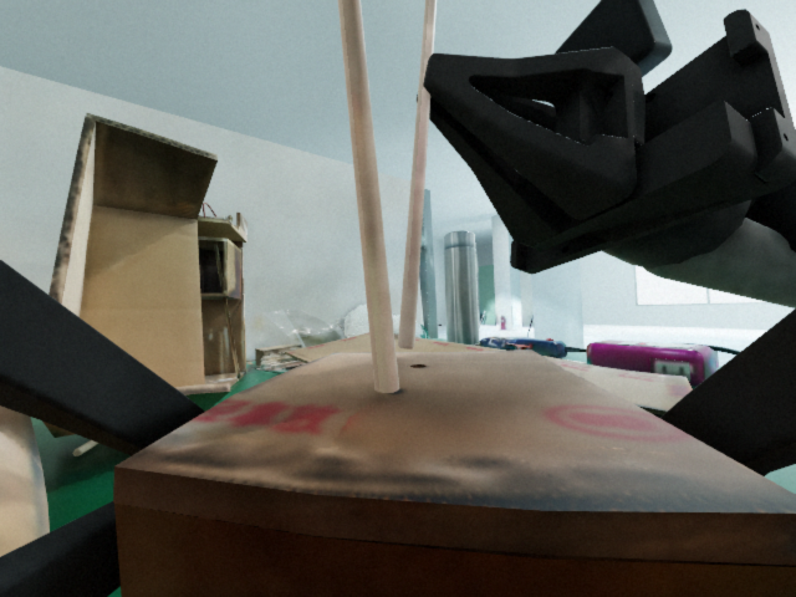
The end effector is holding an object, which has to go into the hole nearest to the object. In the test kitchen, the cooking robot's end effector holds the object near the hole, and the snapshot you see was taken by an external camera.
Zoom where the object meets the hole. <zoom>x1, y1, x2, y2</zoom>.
<zoom>320, 230, 500, 410</zoom>
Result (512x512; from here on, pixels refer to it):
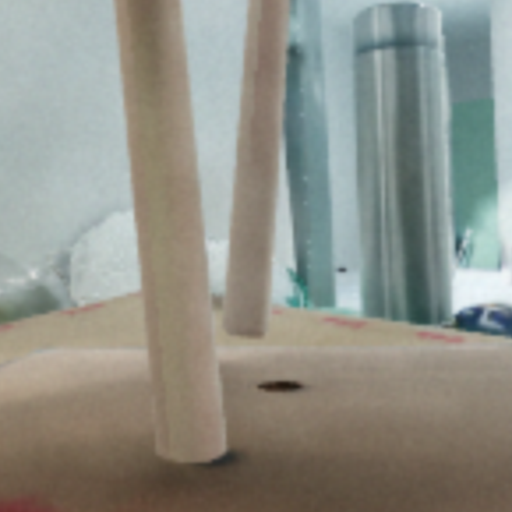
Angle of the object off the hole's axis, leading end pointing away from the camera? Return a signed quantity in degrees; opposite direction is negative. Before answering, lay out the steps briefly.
If it were straight, the object would be seen about 82° from end-on
It's seen about 94° from end-on
Its tail end leans 94 - 82 = 12° away from the camera, so its leading end points towards the camera
Answer: -12
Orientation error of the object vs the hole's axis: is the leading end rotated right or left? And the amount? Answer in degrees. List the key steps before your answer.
Leading end at (245, 336)
30 mm back along its center line: (265, 56)
If it were straight, that would be at (234, 36)
The difference has a component of 29.6 px right
At about 9.59 px/mm, that's 29.6 / 9.59 = 3.1 mm
Its tail end leans asin(3.1 / 30) = 6° that way, so its leading end points left
Answer: left, 6°
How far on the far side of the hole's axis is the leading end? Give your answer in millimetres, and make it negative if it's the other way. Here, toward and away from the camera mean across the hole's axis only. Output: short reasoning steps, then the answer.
Leading end at (245, 336), hole at (279, 386)
Gap along the axis ≈ 4.7 mm
Pushed straight in, it lands at (246, 384)
Its miss has a component of 3.3 px away from the camera
Scale that way ≈ 2.1 px/mm
Offset = 3.3 / 2.1 = 1.6 mm
Answer: +1.6
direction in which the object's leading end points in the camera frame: [-0.08, 0.97, -0.24]
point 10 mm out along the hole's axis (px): (276, 283)
